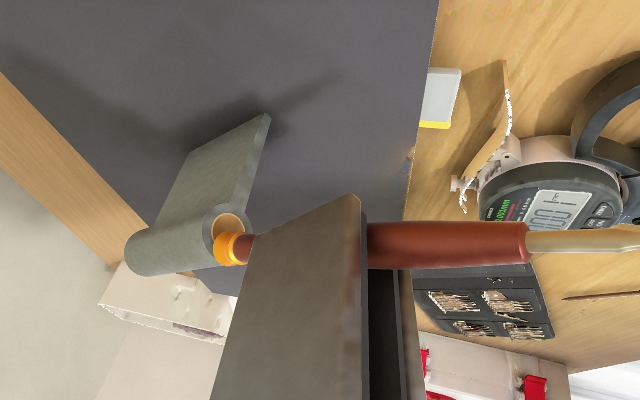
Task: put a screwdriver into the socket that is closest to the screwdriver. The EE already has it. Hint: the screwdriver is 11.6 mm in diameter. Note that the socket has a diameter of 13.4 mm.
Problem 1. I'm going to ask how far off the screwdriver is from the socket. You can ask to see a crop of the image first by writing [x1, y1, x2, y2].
[180, 170, 310, 300]
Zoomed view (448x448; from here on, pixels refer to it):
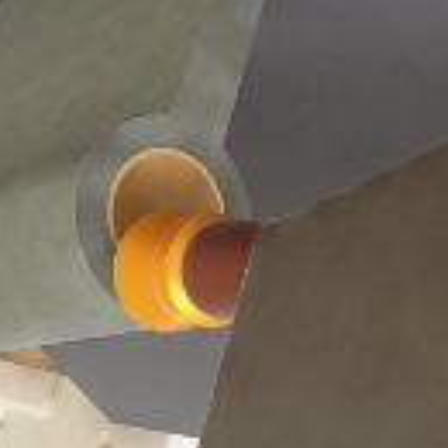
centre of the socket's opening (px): (168,216)
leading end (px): (165,270)
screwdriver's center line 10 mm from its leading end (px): (222,269)
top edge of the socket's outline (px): (155,153)
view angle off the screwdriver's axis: 31°
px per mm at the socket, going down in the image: 9.6
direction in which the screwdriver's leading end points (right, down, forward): [-0.70, 0.10, 0.70]
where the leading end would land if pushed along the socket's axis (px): (126,278)
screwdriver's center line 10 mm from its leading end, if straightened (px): (230,257)

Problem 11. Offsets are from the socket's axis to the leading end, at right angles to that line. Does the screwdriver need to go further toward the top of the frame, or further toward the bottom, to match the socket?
Further toward the top

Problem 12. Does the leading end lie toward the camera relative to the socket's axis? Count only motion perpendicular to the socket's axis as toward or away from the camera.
yes

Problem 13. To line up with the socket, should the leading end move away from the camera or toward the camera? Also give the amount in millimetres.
away, 7 mm

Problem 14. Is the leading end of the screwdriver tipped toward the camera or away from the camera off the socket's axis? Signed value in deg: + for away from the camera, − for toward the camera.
+6

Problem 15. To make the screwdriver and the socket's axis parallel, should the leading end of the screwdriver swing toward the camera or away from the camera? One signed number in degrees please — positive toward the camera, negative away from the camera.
+6
